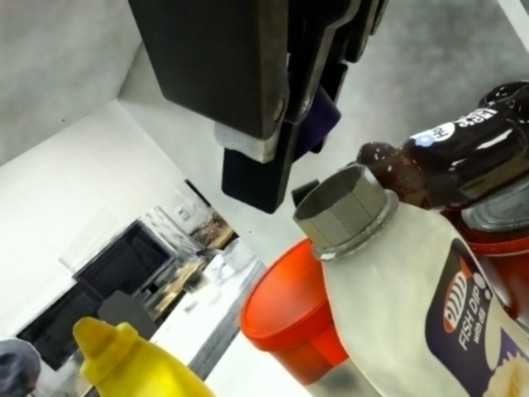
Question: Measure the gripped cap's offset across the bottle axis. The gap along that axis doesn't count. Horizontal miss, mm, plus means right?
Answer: 1.7 mm
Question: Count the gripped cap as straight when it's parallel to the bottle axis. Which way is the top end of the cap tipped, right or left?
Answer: It's tipped right.
